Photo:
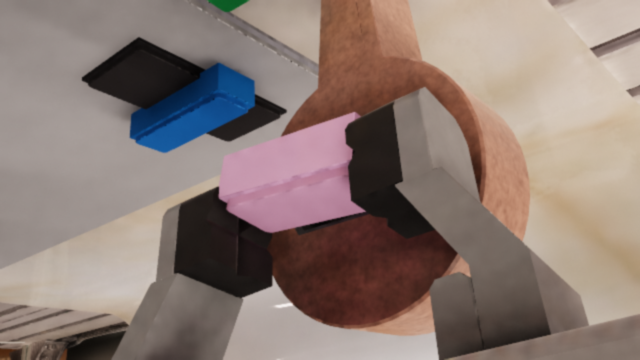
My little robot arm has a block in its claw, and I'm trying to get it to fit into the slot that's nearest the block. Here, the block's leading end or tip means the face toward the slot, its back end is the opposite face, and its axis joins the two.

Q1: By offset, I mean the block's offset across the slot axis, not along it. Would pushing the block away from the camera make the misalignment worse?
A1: No

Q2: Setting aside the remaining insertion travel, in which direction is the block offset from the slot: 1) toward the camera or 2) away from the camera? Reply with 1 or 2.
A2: 1

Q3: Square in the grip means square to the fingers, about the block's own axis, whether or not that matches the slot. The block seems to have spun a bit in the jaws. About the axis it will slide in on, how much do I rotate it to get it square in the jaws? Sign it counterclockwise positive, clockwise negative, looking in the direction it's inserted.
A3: 8.9°

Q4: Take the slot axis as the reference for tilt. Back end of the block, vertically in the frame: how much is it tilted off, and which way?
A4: 9.8°, up

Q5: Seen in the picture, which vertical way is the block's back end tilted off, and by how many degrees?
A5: Up, 9.8°

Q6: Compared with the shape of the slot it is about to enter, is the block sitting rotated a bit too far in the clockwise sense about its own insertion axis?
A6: Yes

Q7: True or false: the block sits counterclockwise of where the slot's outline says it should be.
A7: False.
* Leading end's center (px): (331, 196)
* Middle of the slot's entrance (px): (355, 185)
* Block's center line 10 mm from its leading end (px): (300, 176)
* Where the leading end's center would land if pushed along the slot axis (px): (359, 207)
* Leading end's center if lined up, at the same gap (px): (328, 174)
